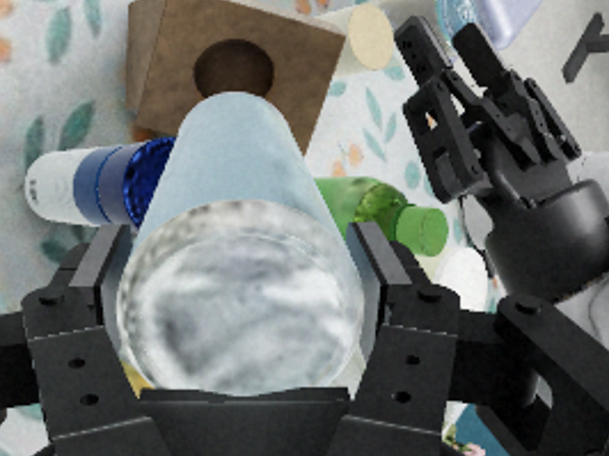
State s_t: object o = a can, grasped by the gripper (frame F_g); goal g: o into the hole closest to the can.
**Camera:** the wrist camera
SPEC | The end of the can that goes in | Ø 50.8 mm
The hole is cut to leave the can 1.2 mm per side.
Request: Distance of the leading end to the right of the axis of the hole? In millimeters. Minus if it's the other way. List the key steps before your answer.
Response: Leading end at [234, 149], hole at [234, 80]
Gap along the axis ≈ 123.5 mm
Pushed straight in, it lands at [233, 80]
Its miss has a component of 1.0 px to the left
Scale that way ≈ 1.61 px/mm
Offset = 1.0 / 1.61 = 0.6 mm
Answer: -0.6
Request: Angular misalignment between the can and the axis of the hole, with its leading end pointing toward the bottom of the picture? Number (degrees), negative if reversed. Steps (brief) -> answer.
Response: Leading end at [234, 149]
50 mm back along its center line: [236, 184]
If it were straight, that would be at [235, 197]
The difference has a component of 12.4 px toward the top of the picture
At about 2.54 px/mm, that's 12.4 / 2.54 = 4.9 mm
Its back end leans asin(4.9 / 50) = 6° that way, so its leading end points toward the bottom of the picture
Answer: 6
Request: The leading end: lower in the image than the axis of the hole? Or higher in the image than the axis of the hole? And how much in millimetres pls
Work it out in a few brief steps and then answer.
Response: Leading end at [234, 149], hole at [234, 80]
Gap along the axis ≈ 123.5 mm
Pushed straight in, it lands at [233, 80]
Its miss has a component of 0.7 px toward the top of the picture
Scale that way ≈ 1.56 px/mm
Offset = 0.7 / 1.56 = 0.4 mm
Answer: higher, 0.4 mm
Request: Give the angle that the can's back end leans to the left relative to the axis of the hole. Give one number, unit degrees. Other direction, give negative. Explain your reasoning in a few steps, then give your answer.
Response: Leading end at [234, 149]
50 mm back along its center line: [236, 184]
If it were straight, that would be at [235, 197]
The difference has a component of 0.3 px to the right
At about 2.78 px/mm, that's 0.3 / 2.78 = 0.1 mm
Its back end leans asin(0.1 / 50) = 0° that way
Answer: 0
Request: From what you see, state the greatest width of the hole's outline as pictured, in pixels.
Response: 86 px
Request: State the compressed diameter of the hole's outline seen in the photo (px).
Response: 82 px
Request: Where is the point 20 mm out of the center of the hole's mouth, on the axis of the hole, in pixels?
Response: [234, 89]
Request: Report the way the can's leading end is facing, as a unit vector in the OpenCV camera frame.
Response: [-0.01, -0.35, 0.94]
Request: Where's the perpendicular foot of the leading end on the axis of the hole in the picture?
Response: [236, 150]
